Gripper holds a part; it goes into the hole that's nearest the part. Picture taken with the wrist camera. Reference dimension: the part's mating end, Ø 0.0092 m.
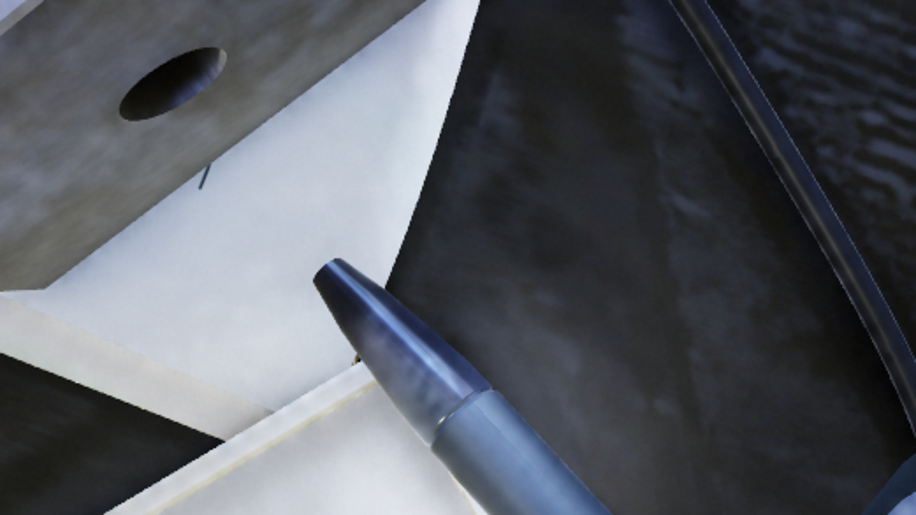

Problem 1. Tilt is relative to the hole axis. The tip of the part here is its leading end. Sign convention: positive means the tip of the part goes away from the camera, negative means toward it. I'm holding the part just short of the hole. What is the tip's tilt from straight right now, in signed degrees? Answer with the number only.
13
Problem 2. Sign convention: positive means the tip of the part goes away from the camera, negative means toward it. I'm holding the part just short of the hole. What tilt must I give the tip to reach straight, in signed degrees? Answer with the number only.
-13
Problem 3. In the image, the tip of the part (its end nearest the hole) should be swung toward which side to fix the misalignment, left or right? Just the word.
right
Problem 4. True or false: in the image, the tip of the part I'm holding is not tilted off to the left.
False
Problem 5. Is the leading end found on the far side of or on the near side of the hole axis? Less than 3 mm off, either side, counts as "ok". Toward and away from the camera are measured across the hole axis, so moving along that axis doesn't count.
ok
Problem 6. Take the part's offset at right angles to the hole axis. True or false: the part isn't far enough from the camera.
False
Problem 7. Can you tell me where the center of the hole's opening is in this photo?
(173, 84)
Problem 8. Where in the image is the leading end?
(328, 271)
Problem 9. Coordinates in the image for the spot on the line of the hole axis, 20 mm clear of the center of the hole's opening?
(281, 243)
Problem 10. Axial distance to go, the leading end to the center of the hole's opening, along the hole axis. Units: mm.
25 mm
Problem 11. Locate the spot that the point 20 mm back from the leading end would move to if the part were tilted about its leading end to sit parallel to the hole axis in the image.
(434, 428)
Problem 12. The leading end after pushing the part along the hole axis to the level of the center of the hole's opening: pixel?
(194, 75)
